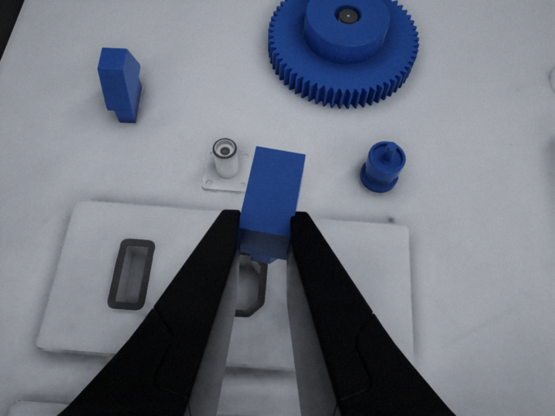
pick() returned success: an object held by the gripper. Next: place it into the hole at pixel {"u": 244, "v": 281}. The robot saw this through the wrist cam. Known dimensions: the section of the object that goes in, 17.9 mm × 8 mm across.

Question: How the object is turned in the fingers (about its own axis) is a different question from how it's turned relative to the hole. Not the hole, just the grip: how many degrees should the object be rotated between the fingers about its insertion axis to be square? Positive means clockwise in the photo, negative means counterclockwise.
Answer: -10°
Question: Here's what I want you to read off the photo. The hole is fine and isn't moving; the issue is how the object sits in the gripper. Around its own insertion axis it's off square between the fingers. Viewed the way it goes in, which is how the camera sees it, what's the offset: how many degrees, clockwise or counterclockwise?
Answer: 10 degrees clockwise
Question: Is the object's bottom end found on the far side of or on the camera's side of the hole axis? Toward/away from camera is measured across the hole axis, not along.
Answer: Far side
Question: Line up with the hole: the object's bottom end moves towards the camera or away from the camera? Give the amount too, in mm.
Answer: Towards, 5.2 mm
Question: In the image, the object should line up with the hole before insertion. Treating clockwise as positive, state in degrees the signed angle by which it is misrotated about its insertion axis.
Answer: +8°
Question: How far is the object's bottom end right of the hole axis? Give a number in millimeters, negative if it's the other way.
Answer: 8.7
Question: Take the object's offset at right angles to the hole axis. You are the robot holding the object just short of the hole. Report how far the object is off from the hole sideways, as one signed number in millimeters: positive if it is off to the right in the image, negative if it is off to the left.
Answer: +8.7 mm
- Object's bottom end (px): [271, 232]
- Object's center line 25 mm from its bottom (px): [272, 194]
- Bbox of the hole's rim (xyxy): [227, 254, 260, 309]
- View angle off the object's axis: 21 degrees
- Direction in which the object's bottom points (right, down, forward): [-0.03, 0.40, 0.92]
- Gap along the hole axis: 28.7 mm
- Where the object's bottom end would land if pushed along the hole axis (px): [270, 265]
